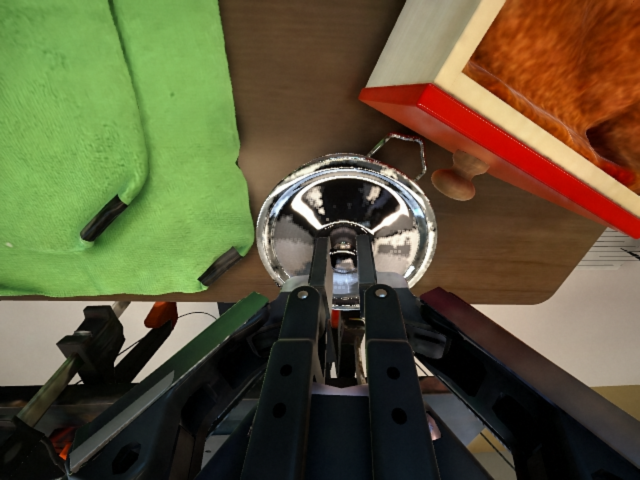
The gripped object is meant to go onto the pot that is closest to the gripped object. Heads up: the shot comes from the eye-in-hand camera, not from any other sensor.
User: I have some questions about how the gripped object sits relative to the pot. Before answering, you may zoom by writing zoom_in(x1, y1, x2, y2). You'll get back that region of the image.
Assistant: zoom_in(200, 50, 480, 330)
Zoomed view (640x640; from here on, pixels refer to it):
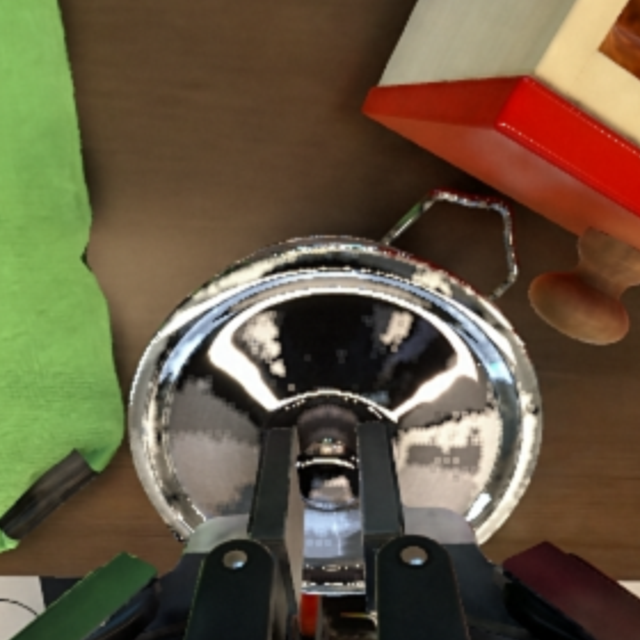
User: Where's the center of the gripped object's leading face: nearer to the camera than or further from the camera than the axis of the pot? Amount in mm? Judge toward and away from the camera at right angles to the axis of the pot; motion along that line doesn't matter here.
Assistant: 6 mm nearer
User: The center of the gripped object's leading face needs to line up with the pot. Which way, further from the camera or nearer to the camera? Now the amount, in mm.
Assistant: 6 mm further
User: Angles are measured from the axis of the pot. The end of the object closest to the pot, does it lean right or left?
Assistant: It leans right.
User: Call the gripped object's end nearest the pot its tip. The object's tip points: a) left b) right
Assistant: b
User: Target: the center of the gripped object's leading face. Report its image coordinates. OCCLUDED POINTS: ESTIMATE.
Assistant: [328, 449]
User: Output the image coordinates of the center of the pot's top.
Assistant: [320, 407]
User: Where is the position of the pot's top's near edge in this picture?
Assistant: [278, 242]
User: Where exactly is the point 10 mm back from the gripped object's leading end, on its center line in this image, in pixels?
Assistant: [328, 473]
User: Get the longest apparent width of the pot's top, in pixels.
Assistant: 334
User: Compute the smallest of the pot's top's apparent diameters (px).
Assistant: 292
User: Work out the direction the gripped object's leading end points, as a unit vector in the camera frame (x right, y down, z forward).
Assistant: [0.08, -0.53, 0.84]
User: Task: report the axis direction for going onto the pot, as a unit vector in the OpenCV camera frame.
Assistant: [-0.05, -0.53, 0.85]
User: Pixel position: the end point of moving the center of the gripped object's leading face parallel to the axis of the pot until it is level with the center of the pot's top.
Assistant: [313, 391]
